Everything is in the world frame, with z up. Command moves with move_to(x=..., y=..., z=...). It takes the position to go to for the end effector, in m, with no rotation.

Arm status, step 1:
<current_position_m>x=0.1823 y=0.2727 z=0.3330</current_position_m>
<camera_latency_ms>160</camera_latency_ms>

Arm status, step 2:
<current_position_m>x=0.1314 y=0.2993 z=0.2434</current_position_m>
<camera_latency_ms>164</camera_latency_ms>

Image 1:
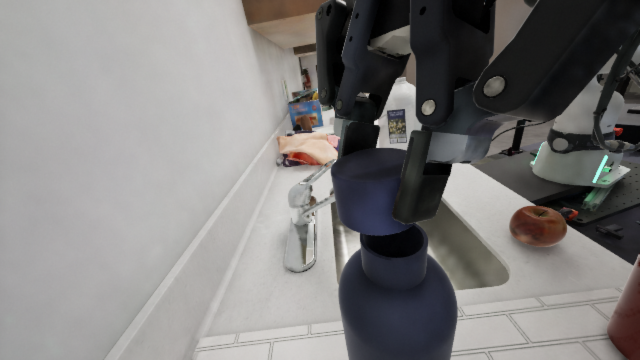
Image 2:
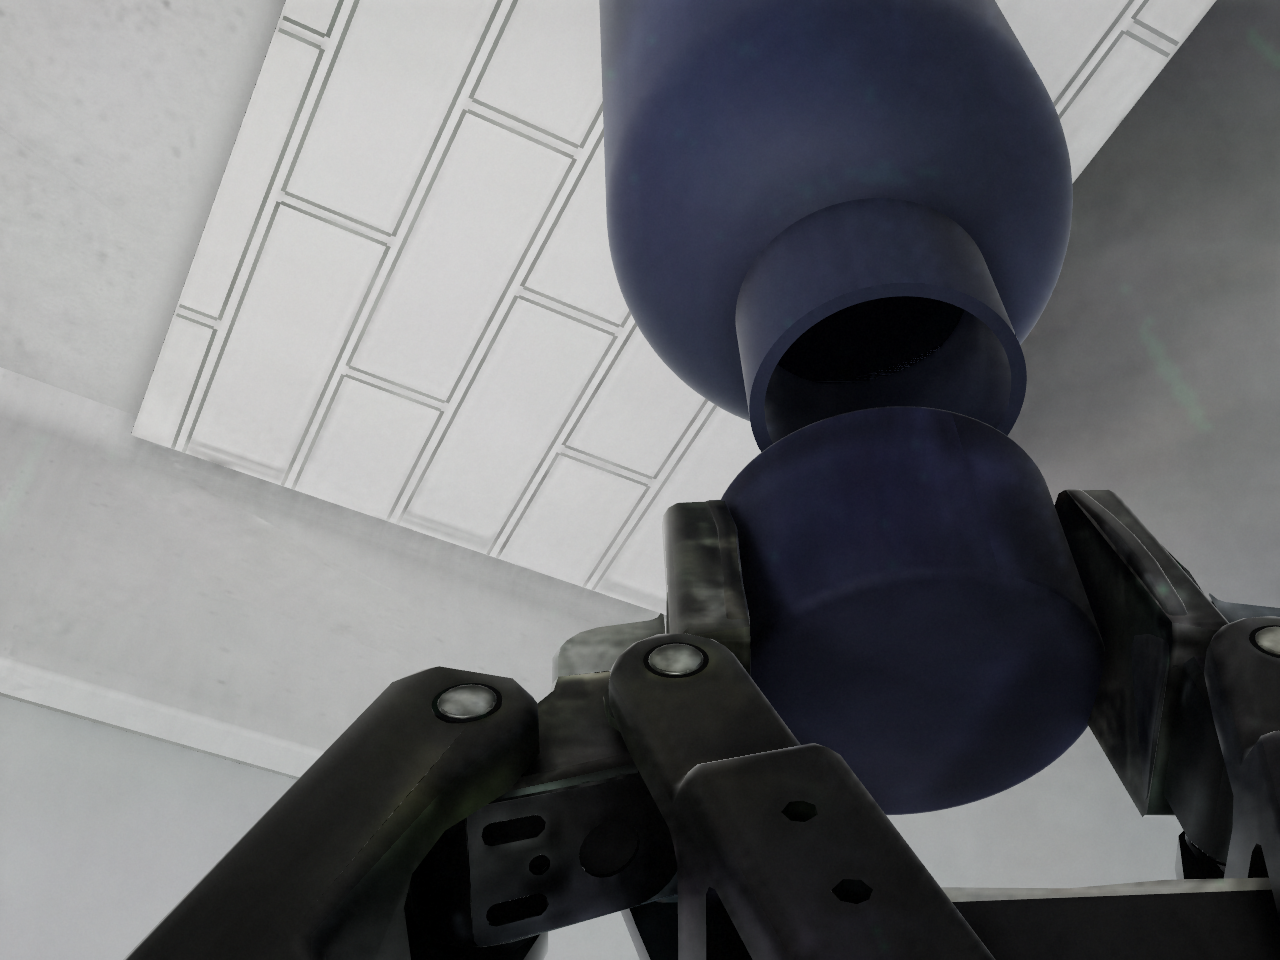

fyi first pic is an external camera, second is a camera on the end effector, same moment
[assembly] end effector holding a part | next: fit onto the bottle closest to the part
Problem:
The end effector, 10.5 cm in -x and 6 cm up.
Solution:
move_to(x=0.0264, y=0.2993, z=0.3034)

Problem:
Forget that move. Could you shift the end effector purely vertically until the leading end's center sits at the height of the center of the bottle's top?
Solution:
move_to(x=0.1314, y=0.2993, z=0.2245)

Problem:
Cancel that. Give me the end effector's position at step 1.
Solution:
x=0.1823 y=0.2727 z=0.3330
